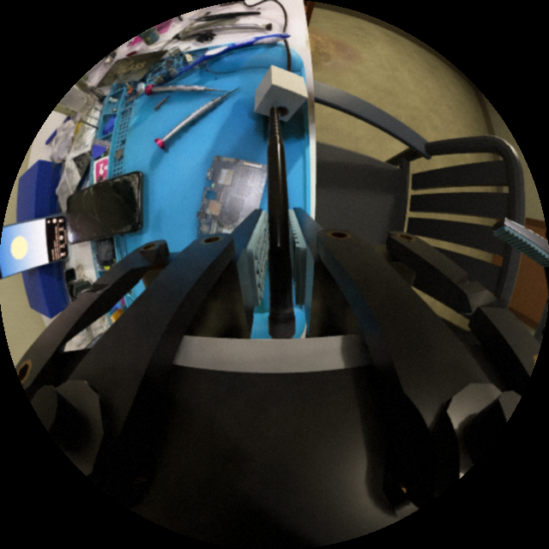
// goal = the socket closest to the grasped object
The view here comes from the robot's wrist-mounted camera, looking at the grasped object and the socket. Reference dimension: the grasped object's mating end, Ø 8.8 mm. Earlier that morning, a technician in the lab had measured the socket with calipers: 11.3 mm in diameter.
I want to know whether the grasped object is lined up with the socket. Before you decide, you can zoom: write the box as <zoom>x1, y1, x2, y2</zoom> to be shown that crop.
<zoom>230, 70, 330, 170</zoom>
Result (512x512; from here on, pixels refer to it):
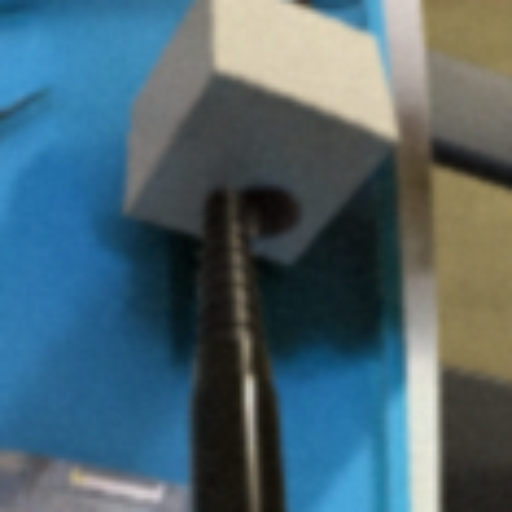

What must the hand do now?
Tilt the grasped object's back end 2 degrees toward the viewer, pivoting on its leading end. Shift the grasped object 6 mm to the right and 6 mm away from the viewer. Then slide it straight in.
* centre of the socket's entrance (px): [262, 212]
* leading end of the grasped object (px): [223, 198]
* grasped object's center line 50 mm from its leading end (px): [235, 441]
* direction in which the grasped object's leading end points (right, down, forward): [-0.03, -1.00, -0.03]
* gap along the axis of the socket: 4 mm
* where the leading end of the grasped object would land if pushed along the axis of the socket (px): [223, 185]
